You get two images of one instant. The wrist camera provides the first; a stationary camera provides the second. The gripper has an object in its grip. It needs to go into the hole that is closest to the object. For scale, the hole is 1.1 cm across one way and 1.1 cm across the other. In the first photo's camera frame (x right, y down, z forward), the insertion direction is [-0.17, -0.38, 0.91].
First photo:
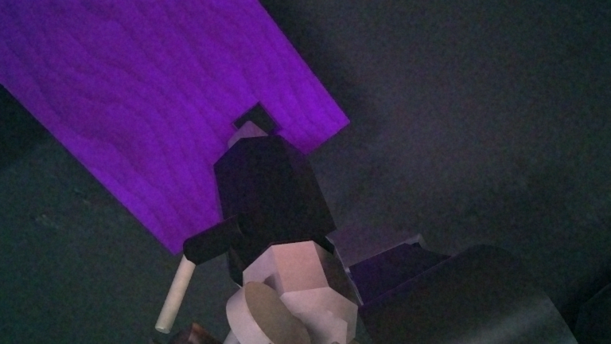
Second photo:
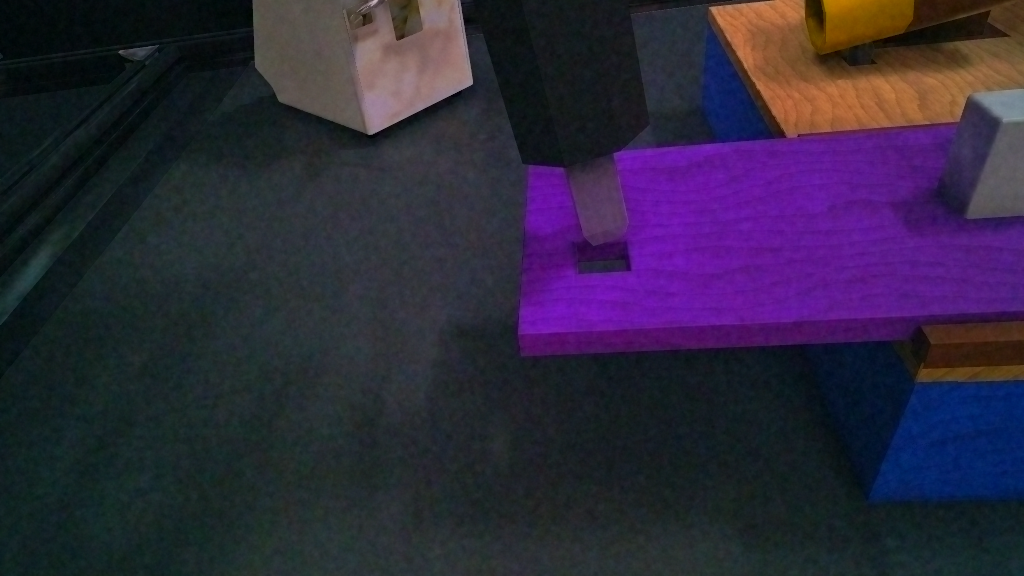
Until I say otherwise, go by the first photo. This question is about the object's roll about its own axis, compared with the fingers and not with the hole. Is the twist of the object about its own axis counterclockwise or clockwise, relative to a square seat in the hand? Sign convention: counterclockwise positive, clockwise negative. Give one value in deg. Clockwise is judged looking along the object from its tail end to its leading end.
13.5
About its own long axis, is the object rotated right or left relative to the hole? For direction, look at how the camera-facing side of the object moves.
left
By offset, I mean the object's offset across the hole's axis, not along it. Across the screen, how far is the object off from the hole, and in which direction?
3 mm to the left
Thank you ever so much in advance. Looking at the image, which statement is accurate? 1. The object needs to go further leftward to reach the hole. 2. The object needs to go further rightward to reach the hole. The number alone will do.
2
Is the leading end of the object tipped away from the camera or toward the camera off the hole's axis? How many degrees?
toward, 10.8°
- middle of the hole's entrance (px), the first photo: (256, 127)
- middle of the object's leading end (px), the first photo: (248, 134)
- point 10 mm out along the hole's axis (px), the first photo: (259, 138)
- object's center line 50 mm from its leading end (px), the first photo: (277, 232)
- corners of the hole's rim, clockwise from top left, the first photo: (229, 125), (259, 102), (281, 129), (252, 152)
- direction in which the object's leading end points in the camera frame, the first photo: [-0.21, -0.53, 0.82]
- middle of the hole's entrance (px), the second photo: (602, 254)
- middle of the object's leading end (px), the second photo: (605, 234)
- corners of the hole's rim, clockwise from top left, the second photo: (575, 241), (626, 238), (630, 269), (576, 272)
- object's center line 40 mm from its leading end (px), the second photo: (562, 59)
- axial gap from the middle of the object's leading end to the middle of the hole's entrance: 4 mm
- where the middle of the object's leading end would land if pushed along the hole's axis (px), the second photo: (605, 247)
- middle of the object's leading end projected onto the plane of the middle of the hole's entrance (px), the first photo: (247, 130)
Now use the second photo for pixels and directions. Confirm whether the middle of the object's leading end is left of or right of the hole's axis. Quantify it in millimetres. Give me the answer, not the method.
right, 1 mm
